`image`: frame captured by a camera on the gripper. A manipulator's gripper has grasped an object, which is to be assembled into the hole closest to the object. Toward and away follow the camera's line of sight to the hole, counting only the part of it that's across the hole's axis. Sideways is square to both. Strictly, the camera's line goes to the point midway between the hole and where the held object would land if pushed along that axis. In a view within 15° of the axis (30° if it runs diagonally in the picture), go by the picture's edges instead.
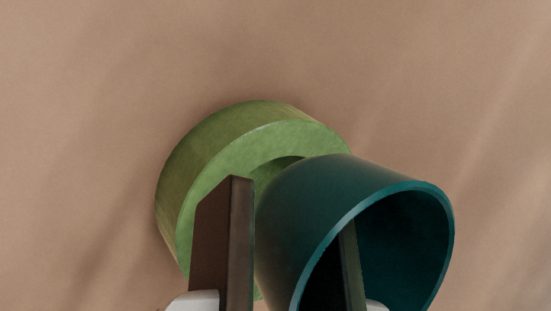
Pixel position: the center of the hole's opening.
(279, 214)
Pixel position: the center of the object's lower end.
(305, 211)
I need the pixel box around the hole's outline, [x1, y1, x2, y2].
[218, 155, 330, 270]
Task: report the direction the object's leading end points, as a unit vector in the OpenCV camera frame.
[-0.62, -0.29, 0.73]
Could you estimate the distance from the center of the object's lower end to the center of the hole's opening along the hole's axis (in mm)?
43.0
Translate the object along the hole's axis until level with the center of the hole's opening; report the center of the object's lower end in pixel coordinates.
(255, 165)
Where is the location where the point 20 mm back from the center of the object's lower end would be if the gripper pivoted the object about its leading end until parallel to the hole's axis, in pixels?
(336, 239)
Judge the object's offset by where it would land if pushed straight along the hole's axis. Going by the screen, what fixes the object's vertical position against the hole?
Bring it lower
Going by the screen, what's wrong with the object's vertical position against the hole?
It's high
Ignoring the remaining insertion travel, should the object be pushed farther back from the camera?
Yes.
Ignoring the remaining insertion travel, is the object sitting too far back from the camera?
No.
